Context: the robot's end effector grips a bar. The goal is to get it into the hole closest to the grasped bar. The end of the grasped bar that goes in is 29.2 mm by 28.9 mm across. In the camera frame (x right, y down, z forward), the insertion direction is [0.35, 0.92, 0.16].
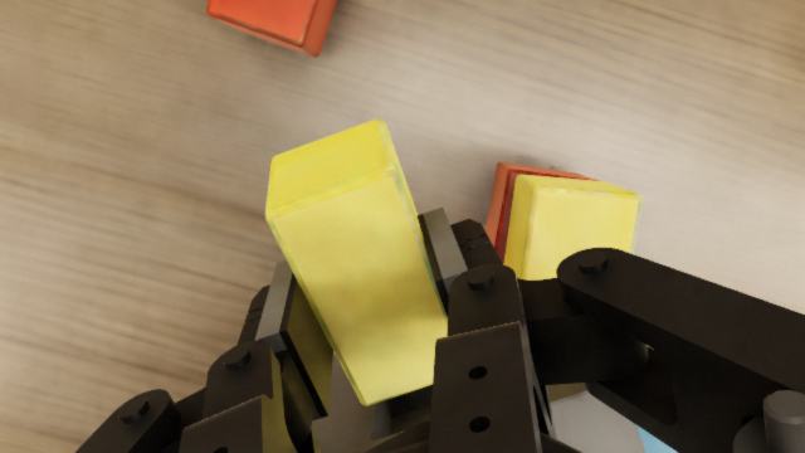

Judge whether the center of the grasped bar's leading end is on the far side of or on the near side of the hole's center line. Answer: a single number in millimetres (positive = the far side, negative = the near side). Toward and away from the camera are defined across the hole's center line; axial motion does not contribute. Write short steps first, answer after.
Leading end at [409, 353], hole at [427, 395]
Gap along the axis ≈ 11.2 mm
Pushed straight in, it lands at [423, 389]
Its miss has a component of 6.8 px to the far side
Scale that way ≈ 1.54 px/mm
Offset = 6.8 / 1.54 = 4.4 mm
So: 4.4
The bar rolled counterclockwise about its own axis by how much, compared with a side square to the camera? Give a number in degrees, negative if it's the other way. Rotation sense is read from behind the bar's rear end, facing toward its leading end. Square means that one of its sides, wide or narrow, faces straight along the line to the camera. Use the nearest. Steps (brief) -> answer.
Across its leading end, its midline runs from [359, 370] to [459, 336]
Square to the camera, that would run from [360, 375] to [457, 331]
So it's rolled about 8° clockwise
So: -8
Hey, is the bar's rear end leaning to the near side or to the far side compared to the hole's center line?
near side
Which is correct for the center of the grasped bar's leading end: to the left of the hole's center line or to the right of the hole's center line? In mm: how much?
left, 0.4 mm
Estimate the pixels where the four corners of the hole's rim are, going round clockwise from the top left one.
[378, 388], [476, 355], [486, 403], [370, 442]
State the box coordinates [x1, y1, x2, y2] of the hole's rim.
[370, 355, 486, 442]
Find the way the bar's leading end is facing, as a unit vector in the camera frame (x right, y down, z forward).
[0.30, 0.80, 0.52]
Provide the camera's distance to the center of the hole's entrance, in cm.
16.9 cm
